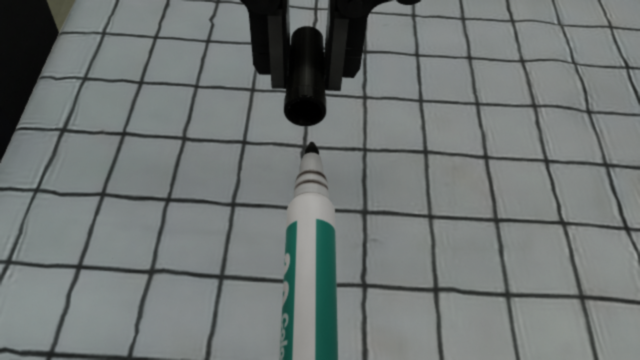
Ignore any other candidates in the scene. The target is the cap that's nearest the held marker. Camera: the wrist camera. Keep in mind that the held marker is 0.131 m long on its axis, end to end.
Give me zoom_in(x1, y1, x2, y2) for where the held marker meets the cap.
zoom_in(240, 60, 410, 230)
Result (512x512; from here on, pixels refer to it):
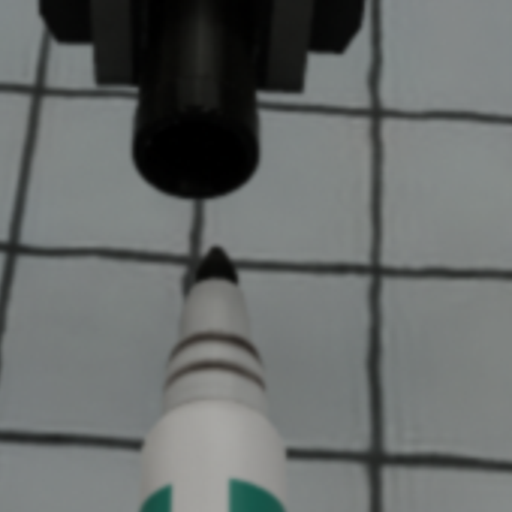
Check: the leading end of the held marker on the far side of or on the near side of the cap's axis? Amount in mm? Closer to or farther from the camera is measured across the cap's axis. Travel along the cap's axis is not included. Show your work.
Leading end at (216, 249), cap at (195, 158)
Gap along the axis ≈ 11.4 mm
Pushed straight in, it lands at (217, 182)
Its miss has a component of 23.6 px to the far side
Scale that way ≈ 5.59 px/mm
Offset = 23.6 / 5.59 = 4.2 mm
Answer: 4.2 mm to the far side
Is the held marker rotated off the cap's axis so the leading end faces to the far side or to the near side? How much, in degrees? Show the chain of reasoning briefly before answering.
Leading end at (216, 249)
30 mm back along its center line: (213, 442)
If it were straight, that would be at (212, 448)
The difference has a component of 5.7 px to the near side
At about 5.2 px/mm, that's 5.7 / 5.2 = 1.1 mm
Its back end leans asin(1.1 / 30) = 2° that way, so its leading end points to the far side
Answer: 2° to the far side
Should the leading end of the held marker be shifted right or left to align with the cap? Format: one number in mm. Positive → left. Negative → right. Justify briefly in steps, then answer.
Leading end at (216, 249), cap at (195, 158)
Gap along the axis ≈ 11.4 mm
Pushed straight in, it lands at (217, 182)
Its miss has a component of 22.7 px right
Scale that way ≈ 7.94 px/mm
Offset = 22.7 / 7.94 = 2.9 mm
Answer: 2.9
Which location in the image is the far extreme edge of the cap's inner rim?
(195, 193)
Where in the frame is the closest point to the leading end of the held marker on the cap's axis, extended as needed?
(193, 225)
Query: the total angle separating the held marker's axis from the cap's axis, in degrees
2
